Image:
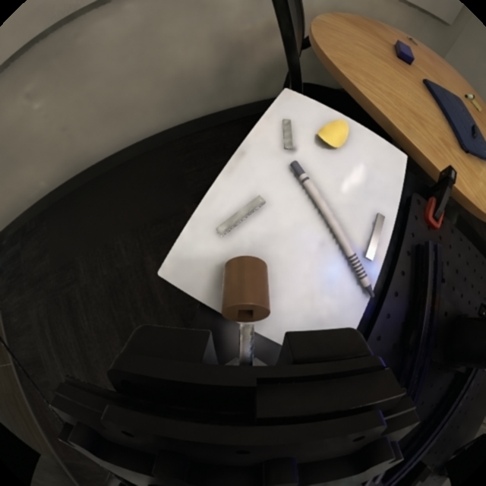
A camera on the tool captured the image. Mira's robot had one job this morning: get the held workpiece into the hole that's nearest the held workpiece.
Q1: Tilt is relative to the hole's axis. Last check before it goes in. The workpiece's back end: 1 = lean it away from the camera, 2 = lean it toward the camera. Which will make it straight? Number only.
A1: 2
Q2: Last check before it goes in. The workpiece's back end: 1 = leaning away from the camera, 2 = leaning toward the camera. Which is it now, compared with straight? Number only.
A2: 1
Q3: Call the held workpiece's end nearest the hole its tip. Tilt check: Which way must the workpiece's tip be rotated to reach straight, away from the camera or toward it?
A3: The tip must be rotated 16° away from the camera.
